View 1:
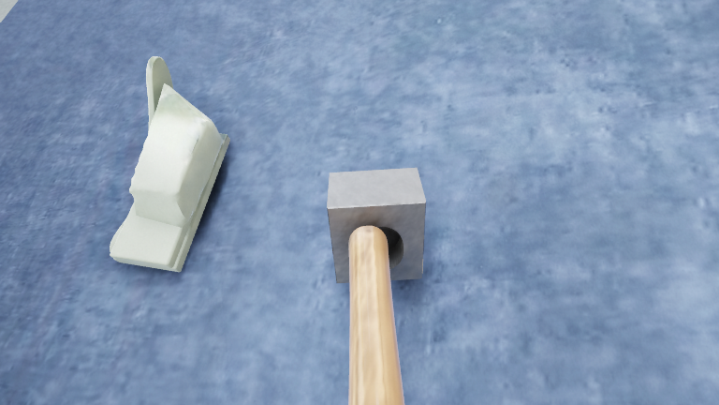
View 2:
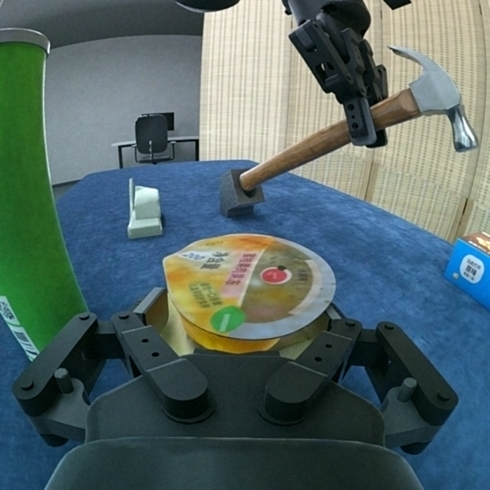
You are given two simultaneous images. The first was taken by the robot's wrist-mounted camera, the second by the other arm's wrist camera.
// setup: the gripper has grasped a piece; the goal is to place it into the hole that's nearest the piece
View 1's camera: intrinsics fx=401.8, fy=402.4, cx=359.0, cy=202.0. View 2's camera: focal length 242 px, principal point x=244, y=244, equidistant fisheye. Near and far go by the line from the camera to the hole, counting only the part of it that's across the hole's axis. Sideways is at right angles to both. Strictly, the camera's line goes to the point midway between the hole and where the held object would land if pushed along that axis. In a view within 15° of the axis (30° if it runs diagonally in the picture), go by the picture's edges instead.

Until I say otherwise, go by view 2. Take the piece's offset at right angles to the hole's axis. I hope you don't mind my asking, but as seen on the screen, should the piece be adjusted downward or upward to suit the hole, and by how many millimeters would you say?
Downward, 8.8 mm

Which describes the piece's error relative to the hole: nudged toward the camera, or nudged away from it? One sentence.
It's nudged toward the camera.

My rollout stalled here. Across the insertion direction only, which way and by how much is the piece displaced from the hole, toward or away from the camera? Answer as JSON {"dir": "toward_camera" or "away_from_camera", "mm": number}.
{"dir": "toward_camera", "mm": 3.8}

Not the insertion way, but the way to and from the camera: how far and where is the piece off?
3.8 mm too close to the camera
